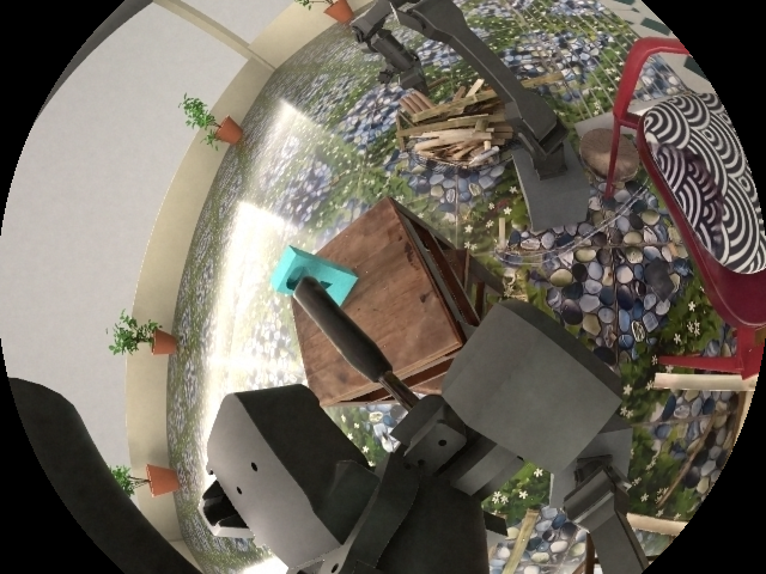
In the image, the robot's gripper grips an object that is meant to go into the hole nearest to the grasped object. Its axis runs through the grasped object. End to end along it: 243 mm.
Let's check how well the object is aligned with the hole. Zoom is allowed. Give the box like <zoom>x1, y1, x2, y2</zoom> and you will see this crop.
<zoom>240, 220, 380, 360</zoom>
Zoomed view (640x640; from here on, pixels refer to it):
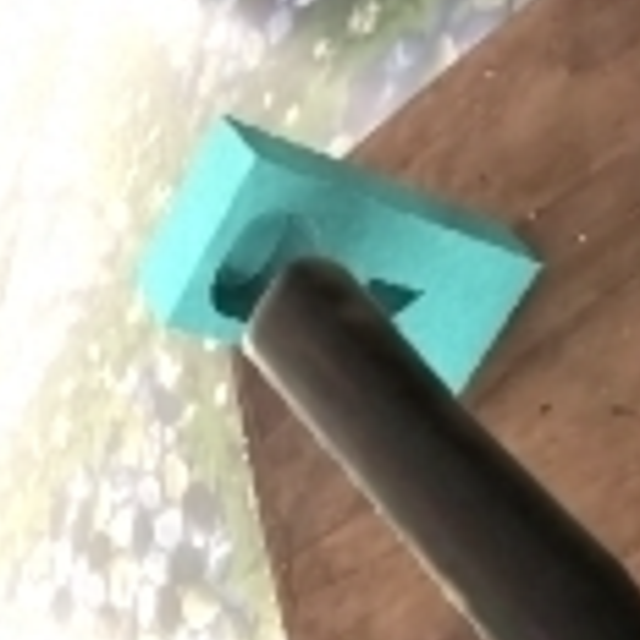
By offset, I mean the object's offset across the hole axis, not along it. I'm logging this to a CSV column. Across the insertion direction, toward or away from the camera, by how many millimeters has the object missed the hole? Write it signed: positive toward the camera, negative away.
5.9
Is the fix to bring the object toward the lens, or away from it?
Away from the lens, 5.9 mm.
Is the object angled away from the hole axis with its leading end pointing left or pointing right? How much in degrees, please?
left, 2°
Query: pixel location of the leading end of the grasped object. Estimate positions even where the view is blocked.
x=294, y=307
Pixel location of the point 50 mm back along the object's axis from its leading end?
x=408, y=441
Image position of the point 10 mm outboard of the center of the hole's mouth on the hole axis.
x=282, y=289
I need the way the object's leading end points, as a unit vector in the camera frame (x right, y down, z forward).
[-0.63, -0.53, 0.56]
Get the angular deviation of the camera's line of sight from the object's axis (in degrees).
44°
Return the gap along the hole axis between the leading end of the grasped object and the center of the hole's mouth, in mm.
23.9 mm
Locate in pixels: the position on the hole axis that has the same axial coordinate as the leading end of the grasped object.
x=306, y=321
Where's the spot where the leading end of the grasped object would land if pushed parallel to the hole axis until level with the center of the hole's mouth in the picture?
x=253, y=253
